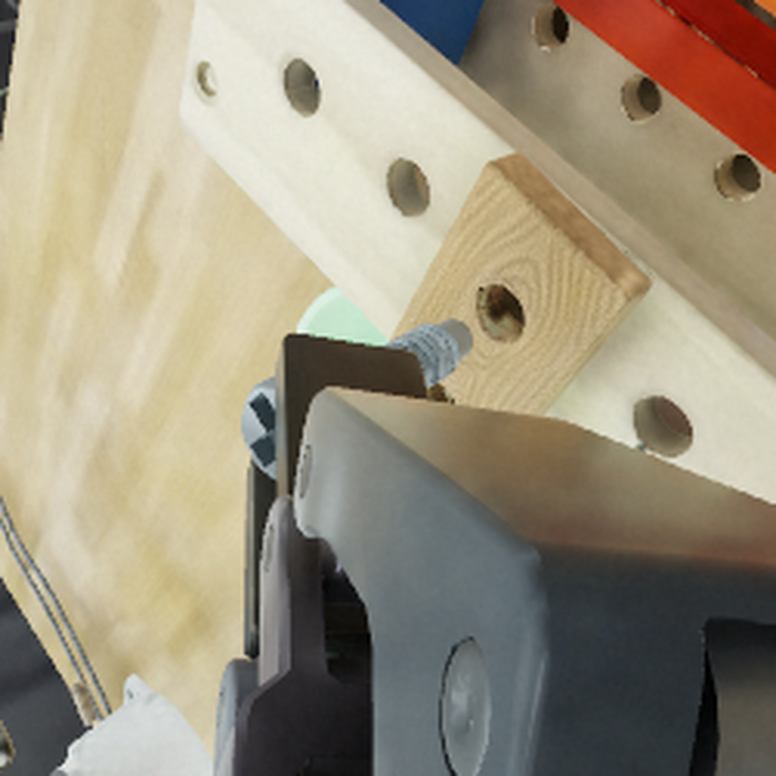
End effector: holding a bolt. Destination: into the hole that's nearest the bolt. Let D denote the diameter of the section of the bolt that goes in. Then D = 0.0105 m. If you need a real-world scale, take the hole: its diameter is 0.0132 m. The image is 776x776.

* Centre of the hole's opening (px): (498, 314)
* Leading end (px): (456, 337)
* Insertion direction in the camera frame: [0.66, -0.37, 0.65]
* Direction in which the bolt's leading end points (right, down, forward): [0.53, -0.32, 0.78]
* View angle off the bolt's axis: 37°
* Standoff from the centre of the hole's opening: 15.5 mm
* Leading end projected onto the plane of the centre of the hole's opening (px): (504, 311)

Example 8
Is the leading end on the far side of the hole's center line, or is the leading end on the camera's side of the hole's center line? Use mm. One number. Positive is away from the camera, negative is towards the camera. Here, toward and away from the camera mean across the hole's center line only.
-1.7

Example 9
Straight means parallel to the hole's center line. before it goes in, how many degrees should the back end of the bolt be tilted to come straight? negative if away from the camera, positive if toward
-11°

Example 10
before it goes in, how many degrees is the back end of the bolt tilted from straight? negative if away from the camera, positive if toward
+11°
